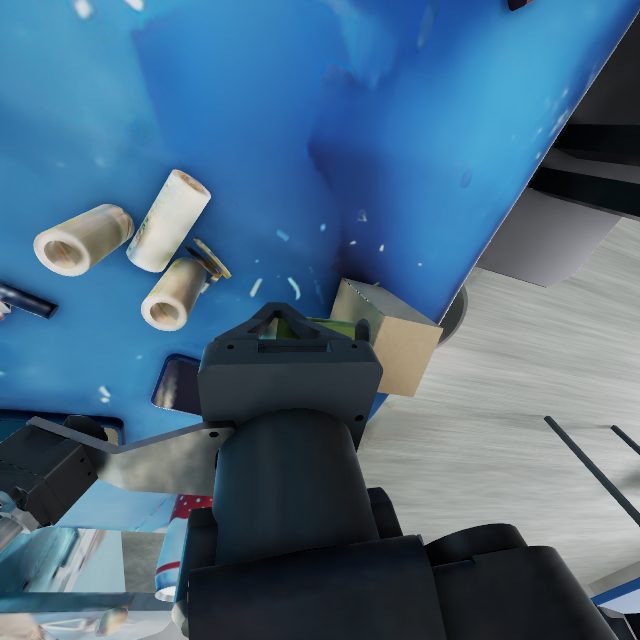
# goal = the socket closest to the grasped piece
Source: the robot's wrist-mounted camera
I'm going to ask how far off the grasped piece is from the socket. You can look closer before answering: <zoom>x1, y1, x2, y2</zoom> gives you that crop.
<zoom>230, 250, 380, 400</zoom>
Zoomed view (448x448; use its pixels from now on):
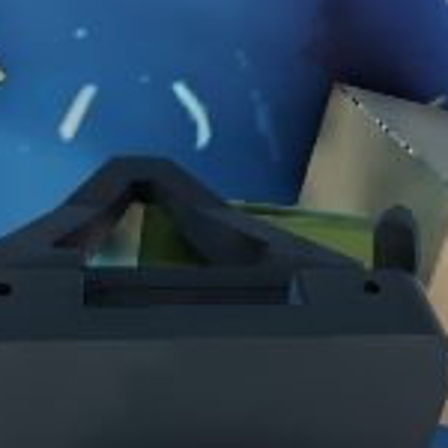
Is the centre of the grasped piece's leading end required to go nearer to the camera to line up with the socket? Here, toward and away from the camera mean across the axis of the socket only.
yes
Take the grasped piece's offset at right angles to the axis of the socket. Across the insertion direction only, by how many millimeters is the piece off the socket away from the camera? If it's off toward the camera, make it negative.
+6.9 mm
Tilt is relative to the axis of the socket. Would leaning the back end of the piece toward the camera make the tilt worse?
No
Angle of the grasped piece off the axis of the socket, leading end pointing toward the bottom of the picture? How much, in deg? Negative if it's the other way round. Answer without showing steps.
-5
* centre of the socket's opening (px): (386, 275)
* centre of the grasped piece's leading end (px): (361, 270)
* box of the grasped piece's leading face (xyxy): [351, 215, 372, 326]
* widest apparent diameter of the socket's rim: 122 px
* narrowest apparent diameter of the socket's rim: 50 px
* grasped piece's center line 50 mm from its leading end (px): (143, 248)
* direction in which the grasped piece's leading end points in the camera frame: [0.99, 0.10, 0.05]
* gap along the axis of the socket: 3.1 mm
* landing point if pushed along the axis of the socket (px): (374, 273)
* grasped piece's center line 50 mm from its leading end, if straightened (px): (148, 230)
